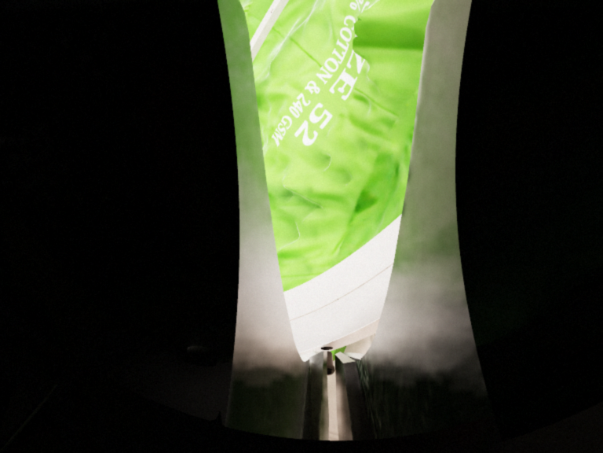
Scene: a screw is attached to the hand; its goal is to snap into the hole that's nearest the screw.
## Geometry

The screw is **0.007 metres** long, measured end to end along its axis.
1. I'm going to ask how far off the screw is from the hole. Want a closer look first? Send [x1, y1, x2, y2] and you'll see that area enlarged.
[260, 320, 360, 420]
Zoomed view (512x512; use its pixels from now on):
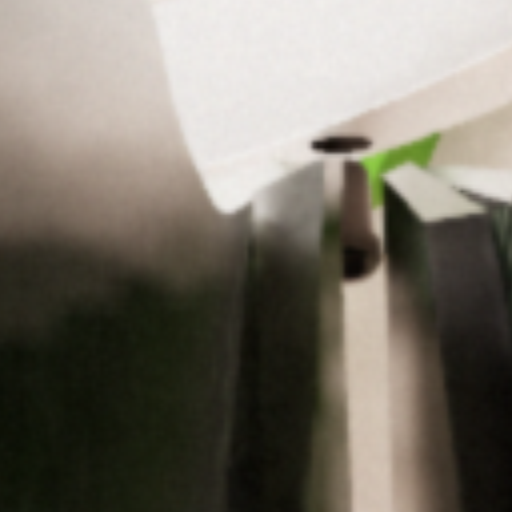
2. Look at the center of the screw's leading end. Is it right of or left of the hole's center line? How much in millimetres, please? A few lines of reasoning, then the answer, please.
Leading end at [340, 176], hole at [341, 144]
Gap along the axis ≈ 2.0 mm
Pushed straight in, it lands at [338, 148]
Its miss has a component of 3.0 px left
Scale that way ≈ 13.86 px/mm
Offset = 3.0 / 13.86 = 0.2 mm
So: left, 0.2 mm
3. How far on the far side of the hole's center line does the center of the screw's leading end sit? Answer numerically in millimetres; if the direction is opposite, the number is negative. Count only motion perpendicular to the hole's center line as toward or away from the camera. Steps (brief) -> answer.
Leading end at [340, 176], hole at [341, 144]
Gap along the axis ≈ 2.0 mm
Pushed straight in, it lands at [338, 148]
Its miss has a component of 3.2 px away from the camera
Scale that way ≈ 3.91 px/mm
Offset = 3.2 / 3.91 = 0.8 mm
So: 0.8
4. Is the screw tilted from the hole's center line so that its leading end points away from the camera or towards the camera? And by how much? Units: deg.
away, 22°
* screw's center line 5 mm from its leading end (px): [345, 239]
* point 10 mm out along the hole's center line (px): [350, 295]
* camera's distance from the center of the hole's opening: 13.0 cm
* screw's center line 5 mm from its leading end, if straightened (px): [344, 251]
